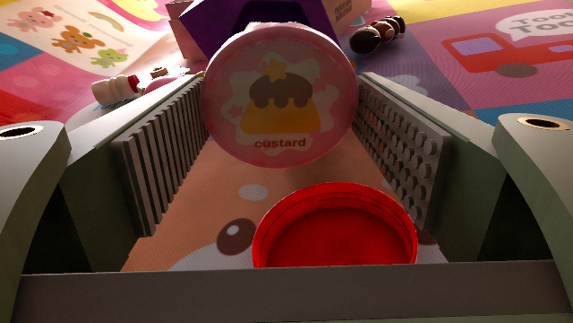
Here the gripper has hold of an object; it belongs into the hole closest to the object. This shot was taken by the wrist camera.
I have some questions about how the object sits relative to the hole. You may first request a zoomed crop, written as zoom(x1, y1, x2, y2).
zoom(170, 0, 360, 190)
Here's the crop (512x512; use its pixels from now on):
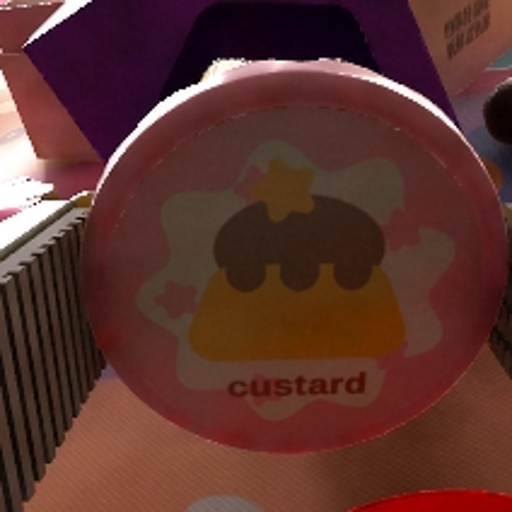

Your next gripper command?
Swing the object's back end 3 degrees closer to the camera, pivoting on its leading end. Then push it straight in.
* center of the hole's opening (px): (277, 132)
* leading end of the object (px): (280, 170)
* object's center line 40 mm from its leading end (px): (297, 288)
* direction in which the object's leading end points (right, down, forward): [-0.09, -0.65, 0.76]
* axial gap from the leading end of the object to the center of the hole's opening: 23.3 mm
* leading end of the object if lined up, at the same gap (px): (280, 174)
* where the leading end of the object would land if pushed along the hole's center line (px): (277, 128)
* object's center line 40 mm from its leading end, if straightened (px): (289, 274)
